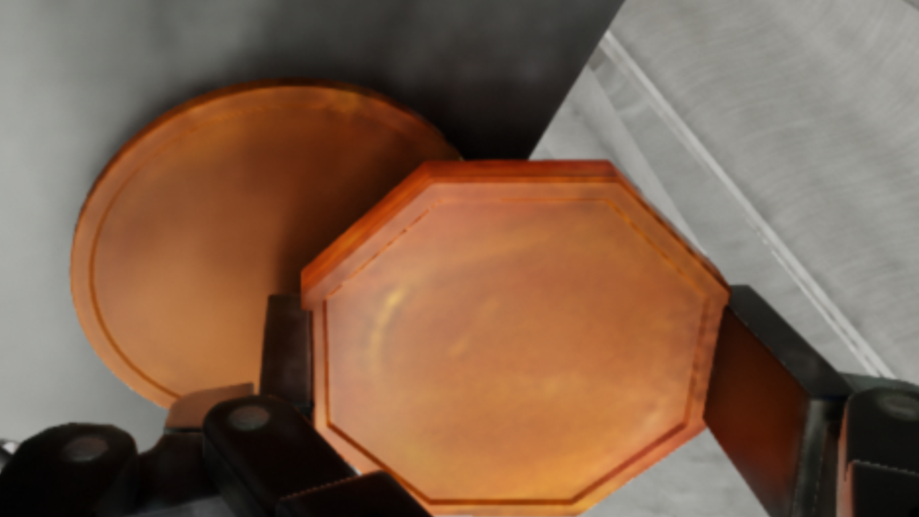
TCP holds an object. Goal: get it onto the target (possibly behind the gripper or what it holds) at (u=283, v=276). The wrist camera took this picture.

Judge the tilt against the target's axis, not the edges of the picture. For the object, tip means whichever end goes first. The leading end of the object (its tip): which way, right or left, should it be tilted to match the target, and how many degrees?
Left, 5.6°

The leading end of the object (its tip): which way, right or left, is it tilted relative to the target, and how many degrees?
Right, 5.6°

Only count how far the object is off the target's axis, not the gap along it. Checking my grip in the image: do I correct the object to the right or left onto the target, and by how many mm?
Left, 30 mm

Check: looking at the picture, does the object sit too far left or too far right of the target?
Too far right

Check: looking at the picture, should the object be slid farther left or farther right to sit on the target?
Farther left

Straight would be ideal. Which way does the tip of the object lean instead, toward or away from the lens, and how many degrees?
Away from the lens, 6.8°

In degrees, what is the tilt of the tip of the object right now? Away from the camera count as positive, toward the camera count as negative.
+6.8°

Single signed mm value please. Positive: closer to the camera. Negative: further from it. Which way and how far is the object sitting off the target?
-18

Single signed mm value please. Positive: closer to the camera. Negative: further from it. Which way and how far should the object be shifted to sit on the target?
18
